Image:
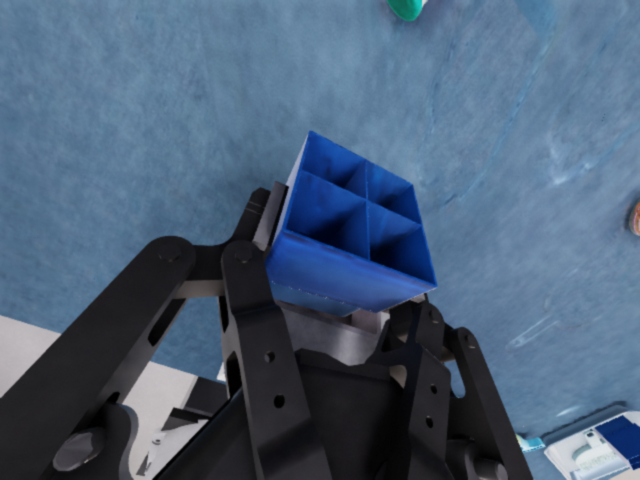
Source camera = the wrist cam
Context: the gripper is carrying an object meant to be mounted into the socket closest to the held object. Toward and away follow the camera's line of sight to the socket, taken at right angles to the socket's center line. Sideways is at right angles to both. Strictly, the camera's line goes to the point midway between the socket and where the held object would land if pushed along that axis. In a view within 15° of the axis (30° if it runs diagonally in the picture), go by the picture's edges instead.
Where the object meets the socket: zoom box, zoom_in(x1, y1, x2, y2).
zoom_in(120, 130, 410, 420)
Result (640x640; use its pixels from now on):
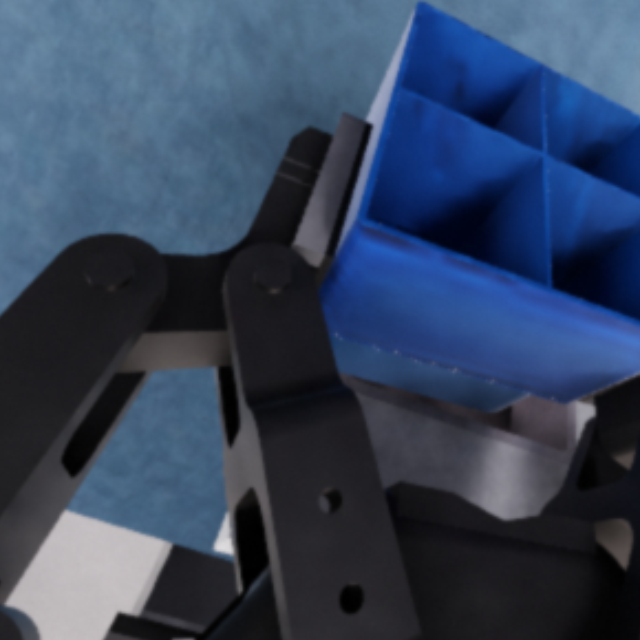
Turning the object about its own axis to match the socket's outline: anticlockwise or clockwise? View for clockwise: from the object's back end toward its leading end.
clockwise
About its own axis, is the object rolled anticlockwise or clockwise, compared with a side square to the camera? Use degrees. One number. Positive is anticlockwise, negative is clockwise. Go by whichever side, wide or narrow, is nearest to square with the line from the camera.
+28
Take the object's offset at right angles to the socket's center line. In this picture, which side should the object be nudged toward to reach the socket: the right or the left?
It should be nudged toward the right.
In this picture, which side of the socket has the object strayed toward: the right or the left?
It has strayed toward the left.
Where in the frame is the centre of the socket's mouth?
(479, 313)
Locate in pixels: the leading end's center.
(423, 289)
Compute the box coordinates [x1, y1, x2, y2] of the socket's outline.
[350, 196, 568, 452]
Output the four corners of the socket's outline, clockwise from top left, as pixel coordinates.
(406, 196), (568, 269), (567, 452), (350, 377)
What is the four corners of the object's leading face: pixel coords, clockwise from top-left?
(347, 176), (514, 242), (511, 419), (289, 359)
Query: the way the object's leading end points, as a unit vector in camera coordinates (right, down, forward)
[-0.43, 0.52, 0.74]
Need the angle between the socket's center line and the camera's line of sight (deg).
39
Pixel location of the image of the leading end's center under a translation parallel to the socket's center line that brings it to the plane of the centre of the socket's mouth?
(419, 294)
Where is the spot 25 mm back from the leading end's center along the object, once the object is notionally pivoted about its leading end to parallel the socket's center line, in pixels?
(462, 244)
